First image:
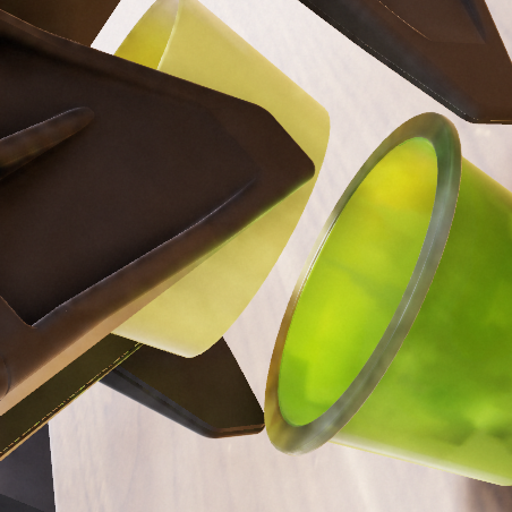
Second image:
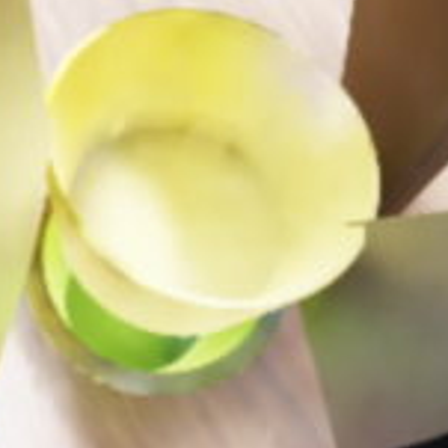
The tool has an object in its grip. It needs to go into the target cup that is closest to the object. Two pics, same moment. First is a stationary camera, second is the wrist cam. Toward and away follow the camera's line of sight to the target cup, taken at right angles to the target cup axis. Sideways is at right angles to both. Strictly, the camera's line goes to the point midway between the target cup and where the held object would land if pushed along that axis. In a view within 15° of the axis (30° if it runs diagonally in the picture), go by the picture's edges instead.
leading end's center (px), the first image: (254, 231)
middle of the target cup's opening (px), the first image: (353, 279)
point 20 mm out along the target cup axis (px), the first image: (237, 224)
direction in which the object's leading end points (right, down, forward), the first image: [0.83, 0.47, 0.30]
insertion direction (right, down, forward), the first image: [0.85, 0.41, 0.32]
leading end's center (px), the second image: (175, 222)
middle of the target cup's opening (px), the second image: (160, 256)
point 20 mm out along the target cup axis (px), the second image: (180, 218)
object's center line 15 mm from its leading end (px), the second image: (197, 181)
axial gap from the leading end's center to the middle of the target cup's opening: 17 mm
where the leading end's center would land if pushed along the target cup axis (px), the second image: (158, 254)
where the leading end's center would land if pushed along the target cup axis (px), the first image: (352, 278)
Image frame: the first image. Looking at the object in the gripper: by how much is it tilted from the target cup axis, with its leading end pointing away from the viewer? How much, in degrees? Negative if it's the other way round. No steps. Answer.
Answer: -1
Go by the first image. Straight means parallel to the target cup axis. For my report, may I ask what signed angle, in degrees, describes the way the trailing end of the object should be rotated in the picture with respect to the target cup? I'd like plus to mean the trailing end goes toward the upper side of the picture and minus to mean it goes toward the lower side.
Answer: -4°
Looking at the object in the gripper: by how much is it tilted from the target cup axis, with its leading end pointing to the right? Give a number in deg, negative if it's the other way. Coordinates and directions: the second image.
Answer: 0
